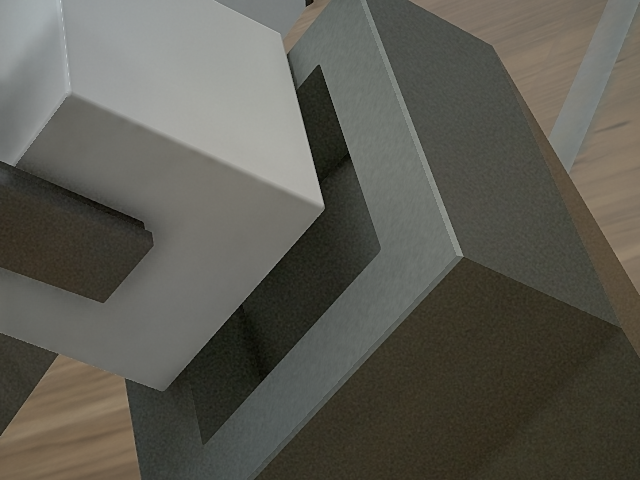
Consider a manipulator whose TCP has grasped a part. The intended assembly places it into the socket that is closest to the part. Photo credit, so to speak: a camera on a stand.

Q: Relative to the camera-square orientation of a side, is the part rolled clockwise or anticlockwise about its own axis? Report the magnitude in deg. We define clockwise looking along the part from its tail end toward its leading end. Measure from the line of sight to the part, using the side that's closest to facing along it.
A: clockwise, 34°
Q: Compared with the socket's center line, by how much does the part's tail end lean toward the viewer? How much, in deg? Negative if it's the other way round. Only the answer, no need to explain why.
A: -1
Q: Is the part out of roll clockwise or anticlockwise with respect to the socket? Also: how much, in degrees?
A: clockwise, 1°
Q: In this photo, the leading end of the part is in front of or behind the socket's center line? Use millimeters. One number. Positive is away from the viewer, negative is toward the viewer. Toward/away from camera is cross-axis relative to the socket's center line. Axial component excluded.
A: +22.4
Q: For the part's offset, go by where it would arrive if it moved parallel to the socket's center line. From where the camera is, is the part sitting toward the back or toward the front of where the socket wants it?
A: back
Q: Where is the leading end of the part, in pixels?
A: (224, 210)
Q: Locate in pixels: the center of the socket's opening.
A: (262, 250)
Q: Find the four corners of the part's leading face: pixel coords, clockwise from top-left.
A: (282, 33), (327, 208), (163, 393), (138, 211)
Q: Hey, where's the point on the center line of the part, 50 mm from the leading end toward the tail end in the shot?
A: (42, 131)
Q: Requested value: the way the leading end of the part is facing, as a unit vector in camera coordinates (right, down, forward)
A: [0.79, 0.35, 0.50]
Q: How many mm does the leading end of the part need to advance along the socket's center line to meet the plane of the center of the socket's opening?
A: 1.2 mm
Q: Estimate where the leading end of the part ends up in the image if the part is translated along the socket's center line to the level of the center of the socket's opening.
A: (228, 211)
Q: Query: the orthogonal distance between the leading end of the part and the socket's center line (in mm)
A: 23.0 mm
